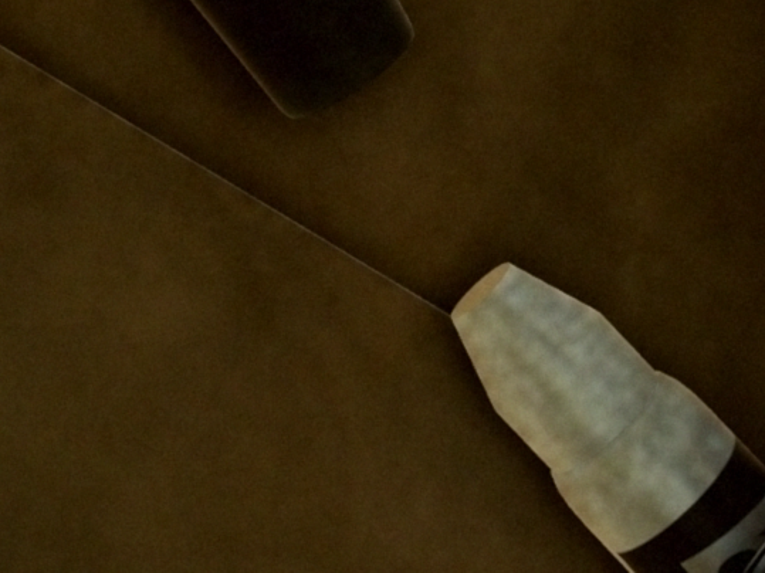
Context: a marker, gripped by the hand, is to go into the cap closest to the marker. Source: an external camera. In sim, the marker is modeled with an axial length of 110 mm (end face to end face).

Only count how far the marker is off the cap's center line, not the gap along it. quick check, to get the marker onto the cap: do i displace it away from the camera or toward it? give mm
toward the camera, 1 mm

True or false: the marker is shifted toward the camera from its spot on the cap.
False

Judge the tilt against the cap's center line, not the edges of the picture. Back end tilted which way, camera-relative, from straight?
Toward the camera.

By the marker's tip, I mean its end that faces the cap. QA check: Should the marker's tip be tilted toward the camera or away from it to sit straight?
The tip should be tilted 5° toward the camera.

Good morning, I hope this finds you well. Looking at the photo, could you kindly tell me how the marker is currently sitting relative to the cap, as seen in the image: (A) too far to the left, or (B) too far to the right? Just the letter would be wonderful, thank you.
A

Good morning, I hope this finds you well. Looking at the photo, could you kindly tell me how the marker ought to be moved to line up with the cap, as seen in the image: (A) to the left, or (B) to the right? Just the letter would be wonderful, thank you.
B

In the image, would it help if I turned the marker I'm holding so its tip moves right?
Yes

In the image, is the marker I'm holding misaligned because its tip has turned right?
No
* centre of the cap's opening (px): (349, 71)
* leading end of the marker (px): (480, 290)
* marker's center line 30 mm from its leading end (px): (680, 502)
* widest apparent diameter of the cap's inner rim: 147 px
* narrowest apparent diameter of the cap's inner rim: 35 px
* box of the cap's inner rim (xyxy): [286, 27, 411, 116]
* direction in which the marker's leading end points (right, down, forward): [-0.68, -0.72, -0.12]
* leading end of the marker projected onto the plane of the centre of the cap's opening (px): (335, 76)
